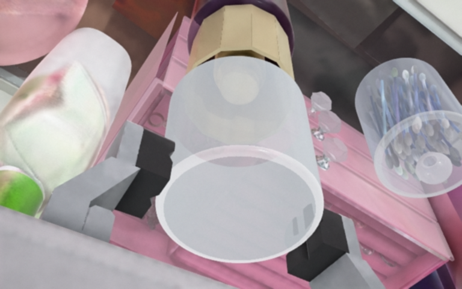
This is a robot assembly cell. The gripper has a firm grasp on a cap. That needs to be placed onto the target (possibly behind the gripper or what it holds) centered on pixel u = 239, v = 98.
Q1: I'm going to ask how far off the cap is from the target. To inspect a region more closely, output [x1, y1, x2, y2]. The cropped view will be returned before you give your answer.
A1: [110, 0, 370, 260]
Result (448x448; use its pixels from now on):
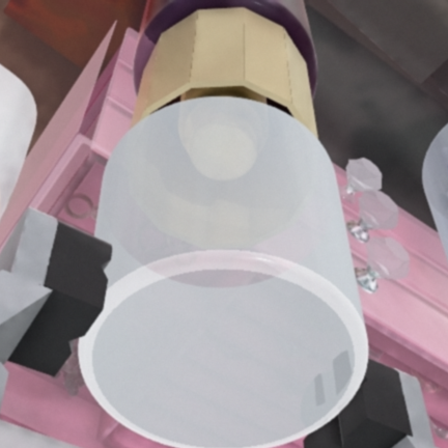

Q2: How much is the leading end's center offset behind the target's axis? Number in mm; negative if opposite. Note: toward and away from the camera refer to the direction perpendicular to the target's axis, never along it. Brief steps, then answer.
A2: Leading end at (219, 200), target at (222, 170)
Gap along the axis ≈ 11.7 mm
Pushed straight on, it lands at (220, 171)
Its miss has a component of 1.8 px away from the viewer
Scale that way ≈ 3.98 px/mm
Offset = 1.8 / 3.98 = 0.5 mm
Answer: 0.5

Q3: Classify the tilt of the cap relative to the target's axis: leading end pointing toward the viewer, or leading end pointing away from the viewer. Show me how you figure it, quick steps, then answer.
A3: If it were straight, the cap would be seen about 32° from end-on
It's seen about 37° from end-on
Its rear end leans 37 - 32 = 5° away from the viewer, so its leading end points toward the viewer
Answer: toward

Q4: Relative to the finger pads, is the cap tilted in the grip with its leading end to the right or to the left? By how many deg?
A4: 0°

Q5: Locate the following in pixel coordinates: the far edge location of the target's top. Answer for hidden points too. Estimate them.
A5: (219, 250)

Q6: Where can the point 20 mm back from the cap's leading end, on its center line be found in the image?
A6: (219, 263)

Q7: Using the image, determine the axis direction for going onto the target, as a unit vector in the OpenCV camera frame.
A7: [0.03, -0.58, 0.82]

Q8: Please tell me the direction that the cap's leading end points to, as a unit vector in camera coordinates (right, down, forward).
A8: [0.01, -0.64, 0.77]

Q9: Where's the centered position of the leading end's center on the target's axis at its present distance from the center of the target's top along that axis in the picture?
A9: (221, 198)

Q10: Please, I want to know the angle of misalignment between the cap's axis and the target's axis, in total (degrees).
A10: 5
